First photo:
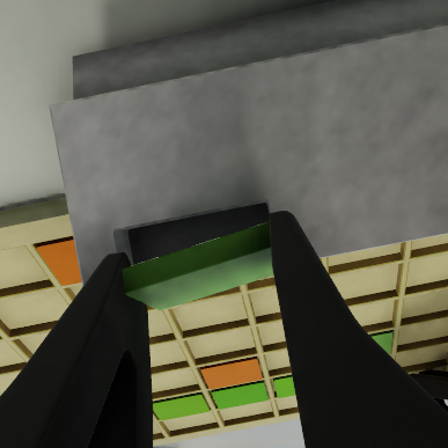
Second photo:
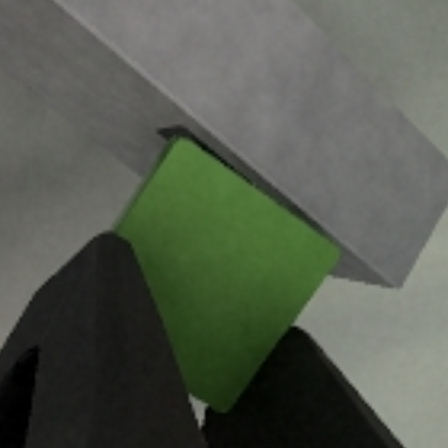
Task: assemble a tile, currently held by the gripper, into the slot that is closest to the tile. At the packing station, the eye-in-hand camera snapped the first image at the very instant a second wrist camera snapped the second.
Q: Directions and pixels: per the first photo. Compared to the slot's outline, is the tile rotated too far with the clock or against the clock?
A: against
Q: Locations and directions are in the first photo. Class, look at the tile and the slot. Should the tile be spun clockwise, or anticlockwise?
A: clockwise
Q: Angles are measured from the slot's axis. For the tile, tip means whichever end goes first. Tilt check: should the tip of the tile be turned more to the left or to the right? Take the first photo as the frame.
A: left
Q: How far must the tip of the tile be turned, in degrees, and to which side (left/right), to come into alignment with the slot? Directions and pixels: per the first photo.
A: 5 degrees, left
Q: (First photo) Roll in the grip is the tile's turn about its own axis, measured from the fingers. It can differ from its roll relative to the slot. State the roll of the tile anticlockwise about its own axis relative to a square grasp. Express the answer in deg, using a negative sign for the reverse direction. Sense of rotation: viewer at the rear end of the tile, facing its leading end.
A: 9
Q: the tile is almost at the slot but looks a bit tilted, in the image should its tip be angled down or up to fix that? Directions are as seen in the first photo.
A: its tip should be angled up.
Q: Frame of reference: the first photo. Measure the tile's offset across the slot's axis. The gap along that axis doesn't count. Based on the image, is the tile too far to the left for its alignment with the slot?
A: No
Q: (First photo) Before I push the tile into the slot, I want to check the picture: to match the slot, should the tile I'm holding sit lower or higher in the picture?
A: higher
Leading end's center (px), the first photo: (221, 280)
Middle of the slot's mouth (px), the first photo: (194, 236)
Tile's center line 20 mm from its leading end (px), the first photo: (202, 262)
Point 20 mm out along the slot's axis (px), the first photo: (182, 237)
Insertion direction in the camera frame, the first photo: [0.05, 0.03, 1.00]
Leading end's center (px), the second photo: (261, 192)
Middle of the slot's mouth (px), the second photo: (250, 195)
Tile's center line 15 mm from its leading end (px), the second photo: (189, 296)
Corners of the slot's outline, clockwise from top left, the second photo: (153, 130), (182, 124), (342, 257), (305, 252)
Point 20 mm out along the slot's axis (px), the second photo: (171, 324)
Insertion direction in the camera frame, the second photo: [0.52, -0.84, 0.14]
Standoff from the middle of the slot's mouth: 1.9 mm
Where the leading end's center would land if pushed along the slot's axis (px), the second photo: (269, 179)
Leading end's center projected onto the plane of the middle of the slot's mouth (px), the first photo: (222, 280)
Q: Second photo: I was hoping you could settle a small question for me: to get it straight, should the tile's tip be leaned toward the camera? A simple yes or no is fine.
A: No
